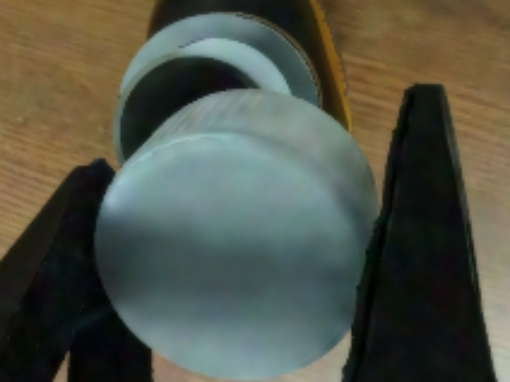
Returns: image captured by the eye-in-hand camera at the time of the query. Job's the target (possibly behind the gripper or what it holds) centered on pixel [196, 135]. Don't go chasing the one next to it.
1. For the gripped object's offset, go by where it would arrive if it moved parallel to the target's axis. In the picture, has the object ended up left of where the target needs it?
No
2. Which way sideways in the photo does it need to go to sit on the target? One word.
left
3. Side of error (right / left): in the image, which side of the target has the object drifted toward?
Right
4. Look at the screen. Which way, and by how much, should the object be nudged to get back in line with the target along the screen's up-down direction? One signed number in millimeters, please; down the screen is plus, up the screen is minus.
-7.8 mm
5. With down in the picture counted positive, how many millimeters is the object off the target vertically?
7.8 mm
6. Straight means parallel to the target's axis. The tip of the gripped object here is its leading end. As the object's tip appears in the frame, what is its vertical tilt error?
Tip tilted up
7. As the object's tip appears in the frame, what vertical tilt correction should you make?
Tip tilted down
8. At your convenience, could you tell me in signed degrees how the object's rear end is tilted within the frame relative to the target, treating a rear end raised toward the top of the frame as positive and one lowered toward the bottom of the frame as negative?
-7°
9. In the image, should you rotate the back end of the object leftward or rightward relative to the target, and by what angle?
Rightward, 3°
